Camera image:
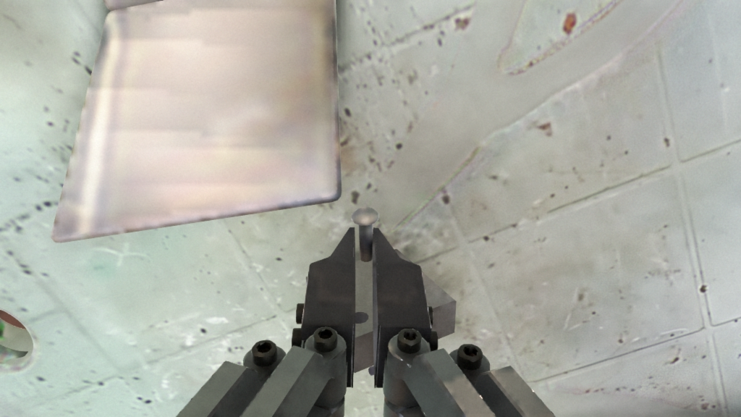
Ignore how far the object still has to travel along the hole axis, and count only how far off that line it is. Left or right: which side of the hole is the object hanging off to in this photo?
right
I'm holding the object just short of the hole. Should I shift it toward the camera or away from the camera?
I should shift it away from the camera.
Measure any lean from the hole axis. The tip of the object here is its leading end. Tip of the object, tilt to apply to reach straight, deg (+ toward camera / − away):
9°
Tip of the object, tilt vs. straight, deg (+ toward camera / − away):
-9°
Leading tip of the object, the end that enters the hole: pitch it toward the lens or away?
Toward the lens
